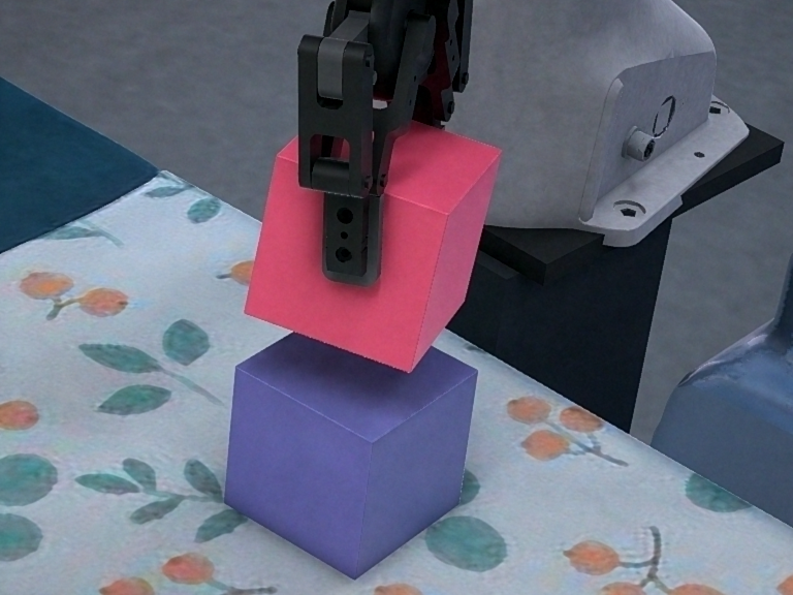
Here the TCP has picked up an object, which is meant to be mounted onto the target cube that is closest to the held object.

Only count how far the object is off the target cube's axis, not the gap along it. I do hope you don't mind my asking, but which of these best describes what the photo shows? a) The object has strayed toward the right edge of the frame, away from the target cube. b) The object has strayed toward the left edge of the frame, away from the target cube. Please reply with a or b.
b
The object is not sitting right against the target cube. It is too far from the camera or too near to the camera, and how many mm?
Too far from the camera, by 2 mm.
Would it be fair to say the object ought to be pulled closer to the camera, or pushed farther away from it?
pulled
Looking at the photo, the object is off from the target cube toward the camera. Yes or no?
No
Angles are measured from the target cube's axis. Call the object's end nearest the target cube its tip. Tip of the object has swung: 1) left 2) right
1
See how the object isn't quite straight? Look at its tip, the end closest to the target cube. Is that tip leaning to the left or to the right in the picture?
Left
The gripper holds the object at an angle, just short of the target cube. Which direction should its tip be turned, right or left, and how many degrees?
Right, 5 degrees
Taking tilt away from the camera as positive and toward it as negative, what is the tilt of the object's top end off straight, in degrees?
+5°
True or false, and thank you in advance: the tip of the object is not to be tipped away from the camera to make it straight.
False
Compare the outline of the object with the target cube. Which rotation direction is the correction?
Clockwise
